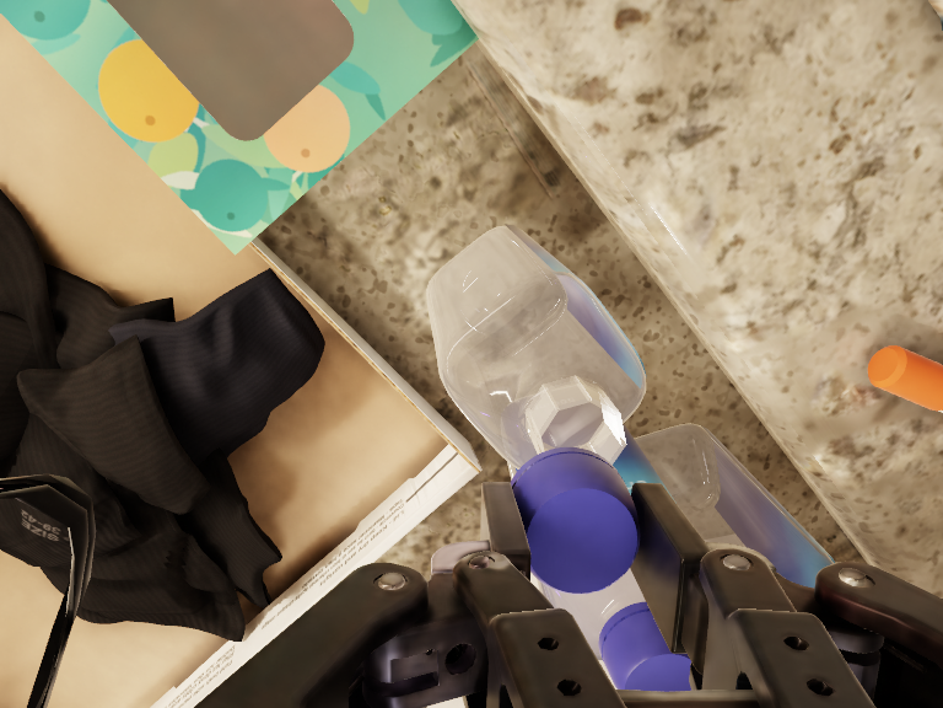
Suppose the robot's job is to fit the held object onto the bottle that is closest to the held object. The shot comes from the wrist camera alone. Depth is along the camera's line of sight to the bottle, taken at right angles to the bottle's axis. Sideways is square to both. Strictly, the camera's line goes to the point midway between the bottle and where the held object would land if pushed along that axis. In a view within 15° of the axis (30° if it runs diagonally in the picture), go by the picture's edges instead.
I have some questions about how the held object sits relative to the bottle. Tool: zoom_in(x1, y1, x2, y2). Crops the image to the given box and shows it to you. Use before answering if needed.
zoom_in(410, 310, 700, 600)
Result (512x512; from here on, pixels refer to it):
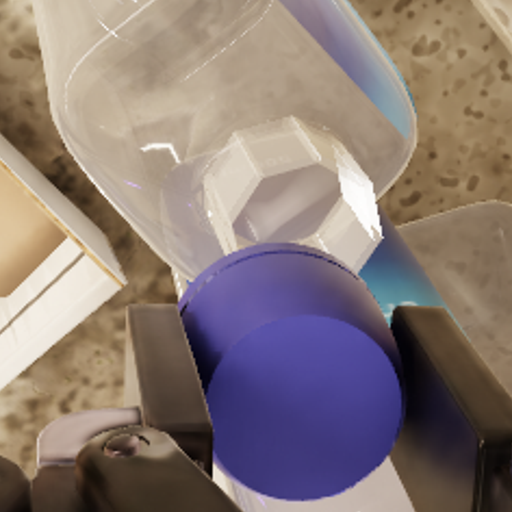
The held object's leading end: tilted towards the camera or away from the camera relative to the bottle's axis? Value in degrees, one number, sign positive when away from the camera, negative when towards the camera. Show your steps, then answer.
If it were straight, the held object would be seen about 34° from end-on
It's seen about 24° from end-on
Its tail end leans 34 - 24 = 10° towards the camera, so its leading end points away from the camera
Final answer: 10
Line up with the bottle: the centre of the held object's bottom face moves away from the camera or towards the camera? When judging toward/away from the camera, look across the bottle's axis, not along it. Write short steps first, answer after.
Leading end at (274, 345), bottle at (303, 231)
Gap along the axis ≈ 20.0 mm
Pushed straight on, it lands at (245, 279)
Its miss has a component of 17.6 px away from the camera
Scale that way ≈ 5.54 px/mm
Offset = 17.6 / 5.54 = 3.2 mm
Final answer: towards
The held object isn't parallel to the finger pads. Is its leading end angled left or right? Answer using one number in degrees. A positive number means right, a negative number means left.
0
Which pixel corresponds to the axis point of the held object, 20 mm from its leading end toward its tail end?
(301, 404)
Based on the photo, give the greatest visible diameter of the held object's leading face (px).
220 px
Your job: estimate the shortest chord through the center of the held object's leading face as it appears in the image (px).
205 px
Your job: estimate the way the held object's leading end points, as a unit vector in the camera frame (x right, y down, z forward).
[-0.04, -0.16, 0.99]
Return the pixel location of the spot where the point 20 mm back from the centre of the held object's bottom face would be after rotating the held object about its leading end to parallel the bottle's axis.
(310, 427)
